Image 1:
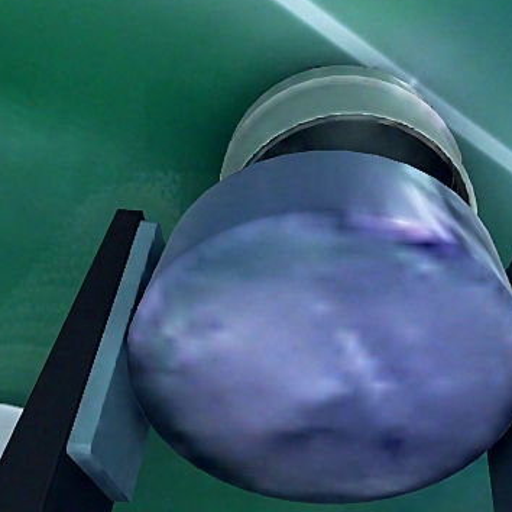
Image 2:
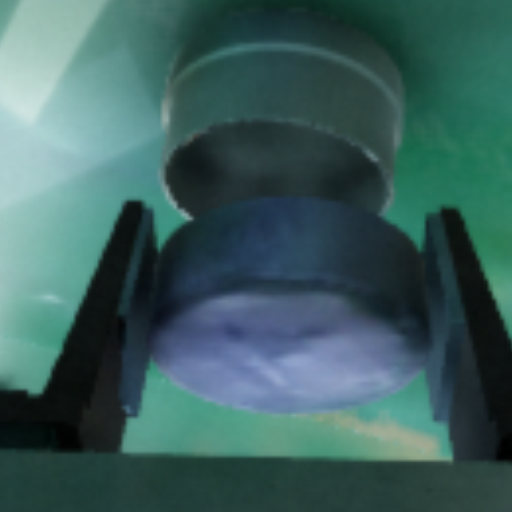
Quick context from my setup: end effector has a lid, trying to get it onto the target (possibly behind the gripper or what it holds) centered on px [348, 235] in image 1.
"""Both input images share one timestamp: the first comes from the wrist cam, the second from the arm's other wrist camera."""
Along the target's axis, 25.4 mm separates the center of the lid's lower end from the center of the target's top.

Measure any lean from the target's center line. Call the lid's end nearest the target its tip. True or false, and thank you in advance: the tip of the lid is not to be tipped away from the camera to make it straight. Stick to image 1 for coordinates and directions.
False
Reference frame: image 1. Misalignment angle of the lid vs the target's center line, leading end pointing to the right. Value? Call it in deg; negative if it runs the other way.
+4
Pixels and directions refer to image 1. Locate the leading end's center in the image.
(330, 304)
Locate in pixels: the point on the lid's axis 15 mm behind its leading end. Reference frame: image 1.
(329, 366)
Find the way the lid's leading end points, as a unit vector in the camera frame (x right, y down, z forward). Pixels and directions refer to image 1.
[0.01, -0.54, 0.84]
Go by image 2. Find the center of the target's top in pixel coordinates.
(276, 188)
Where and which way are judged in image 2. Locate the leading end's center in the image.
(289, 279)
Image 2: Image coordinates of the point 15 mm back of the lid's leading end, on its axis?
(288, 336)
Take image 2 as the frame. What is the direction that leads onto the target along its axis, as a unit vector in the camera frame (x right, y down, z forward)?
[0.07, -0.86, 0.51]
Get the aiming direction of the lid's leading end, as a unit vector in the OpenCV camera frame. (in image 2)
[0.03, -0.81, 0.58]
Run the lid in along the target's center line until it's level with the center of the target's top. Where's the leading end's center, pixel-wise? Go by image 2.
(296, 188)
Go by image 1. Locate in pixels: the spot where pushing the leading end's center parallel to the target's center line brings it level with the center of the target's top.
(325, 237)
